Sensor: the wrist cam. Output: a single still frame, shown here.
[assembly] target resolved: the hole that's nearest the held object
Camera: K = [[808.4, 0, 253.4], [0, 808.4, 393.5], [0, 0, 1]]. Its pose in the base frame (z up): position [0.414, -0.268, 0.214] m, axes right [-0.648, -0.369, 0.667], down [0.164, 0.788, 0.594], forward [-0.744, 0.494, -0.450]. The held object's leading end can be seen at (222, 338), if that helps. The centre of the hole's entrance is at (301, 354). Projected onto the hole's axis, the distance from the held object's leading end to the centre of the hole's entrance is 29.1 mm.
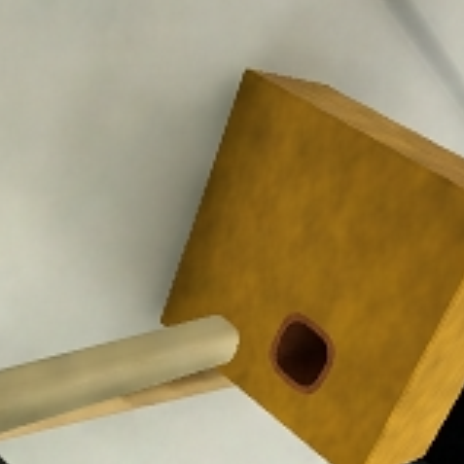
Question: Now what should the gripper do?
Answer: Swing the held object's back end 4.3° toward the top of the picture, pivoting on its leading end. Move the held object 5 mm toward the bottom of the picture and 9 mm further from the camera. Then push it straight in.
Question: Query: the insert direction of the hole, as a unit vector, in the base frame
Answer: [-1.00, 0.00, 0.00]
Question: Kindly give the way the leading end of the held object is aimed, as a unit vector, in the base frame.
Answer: [-1.00, -0.06, -0.04]
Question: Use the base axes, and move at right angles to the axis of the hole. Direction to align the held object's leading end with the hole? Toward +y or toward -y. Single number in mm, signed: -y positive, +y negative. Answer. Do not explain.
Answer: -10
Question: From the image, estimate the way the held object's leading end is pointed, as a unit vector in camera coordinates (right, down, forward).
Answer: [0.64, -0.24, 0.73]
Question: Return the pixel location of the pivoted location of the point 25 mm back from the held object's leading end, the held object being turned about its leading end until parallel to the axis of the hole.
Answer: (81, 361)
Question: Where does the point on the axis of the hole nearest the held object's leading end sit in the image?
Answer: (184, 378)
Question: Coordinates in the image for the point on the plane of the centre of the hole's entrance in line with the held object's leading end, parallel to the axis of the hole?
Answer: (338, 319)
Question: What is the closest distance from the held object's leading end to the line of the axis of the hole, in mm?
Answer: 10 mm
